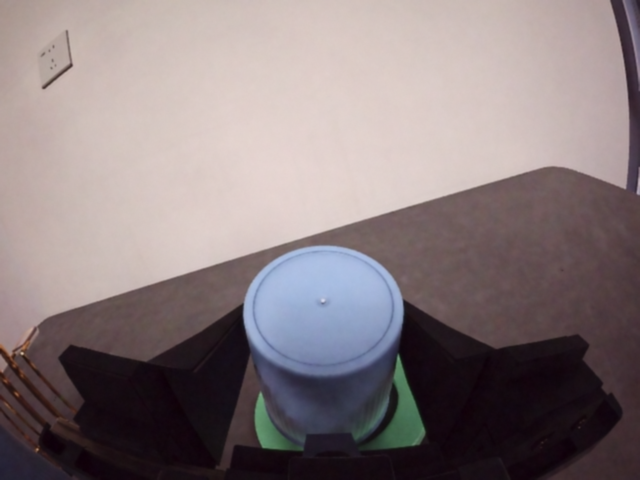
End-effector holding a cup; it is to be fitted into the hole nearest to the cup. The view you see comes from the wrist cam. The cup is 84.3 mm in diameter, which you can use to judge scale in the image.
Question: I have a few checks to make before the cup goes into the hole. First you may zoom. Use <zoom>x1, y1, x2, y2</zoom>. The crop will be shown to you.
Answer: <zoom>160, 170, 470, 480</zoom>
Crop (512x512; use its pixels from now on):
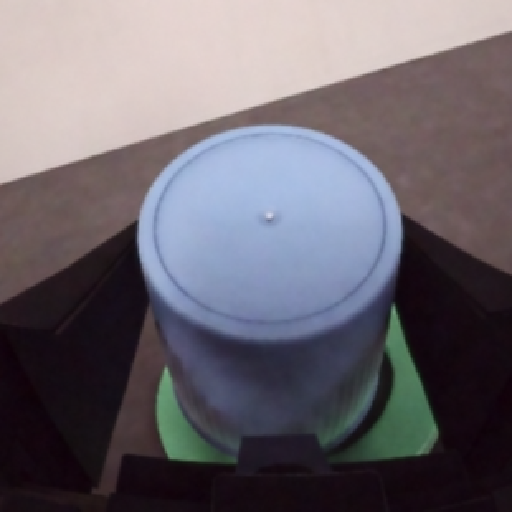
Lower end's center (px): [274, 365]
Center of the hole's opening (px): [295, 377]
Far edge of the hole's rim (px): [266, 313]
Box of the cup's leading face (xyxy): [172, 278, 377, 464]
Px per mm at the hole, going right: 2.2
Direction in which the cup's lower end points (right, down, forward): [0.03, 0.75, 0.66]
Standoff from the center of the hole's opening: 21.2 mm
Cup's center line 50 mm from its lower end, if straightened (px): [239, 287]
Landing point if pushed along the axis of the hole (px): [286, 390]

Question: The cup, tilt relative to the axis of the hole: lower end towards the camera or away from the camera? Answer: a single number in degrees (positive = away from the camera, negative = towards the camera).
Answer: 19.1

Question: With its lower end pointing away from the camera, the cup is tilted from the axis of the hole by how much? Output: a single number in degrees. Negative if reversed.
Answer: 19.1

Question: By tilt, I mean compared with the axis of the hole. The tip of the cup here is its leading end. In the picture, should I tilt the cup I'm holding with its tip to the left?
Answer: No

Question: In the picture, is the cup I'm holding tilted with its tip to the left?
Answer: Yes

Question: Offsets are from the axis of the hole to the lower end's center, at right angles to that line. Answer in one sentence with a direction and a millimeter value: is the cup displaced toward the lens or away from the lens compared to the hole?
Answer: It is displaced 4.6 mm toward the lens.
